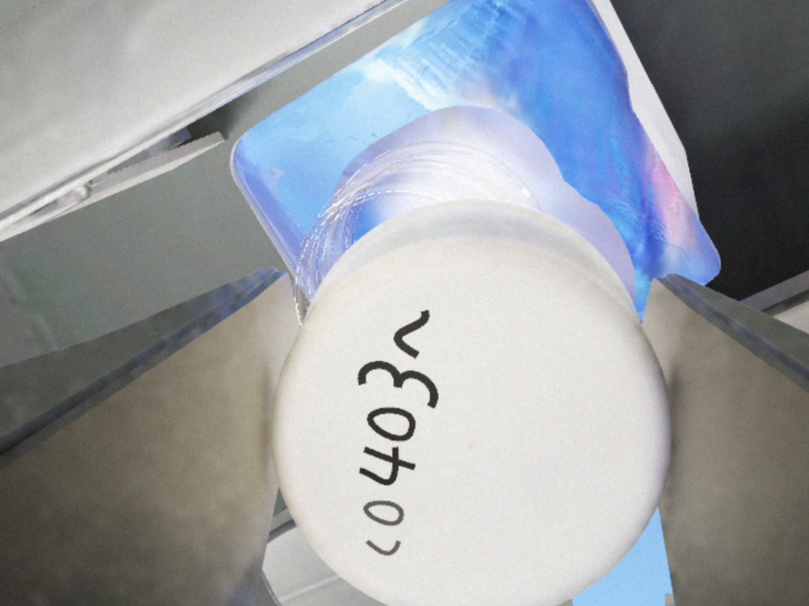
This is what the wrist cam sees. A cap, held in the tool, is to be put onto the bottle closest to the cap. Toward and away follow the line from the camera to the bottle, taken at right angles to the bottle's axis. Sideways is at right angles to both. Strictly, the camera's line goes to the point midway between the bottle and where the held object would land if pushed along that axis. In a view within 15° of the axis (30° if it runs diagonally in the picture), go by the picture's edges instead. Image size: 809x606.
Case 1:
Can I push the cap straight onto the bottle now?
No. Tilt the cap's rear end 5° left and 8° farther from the camera, pivoting on its leading end. Move the cap 13 mm left and 8 mm farther from the camera. Then push it straight on.
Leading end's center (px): (471, 371)
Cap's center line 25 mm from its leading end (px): (471, 444)
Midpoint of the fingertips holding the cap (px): (459, 301)
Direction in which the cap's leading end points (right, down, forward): [0.02, -0.27, 0.96]
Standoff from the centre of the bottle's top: 29 mm
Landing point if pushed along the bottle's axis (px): (502, 299)
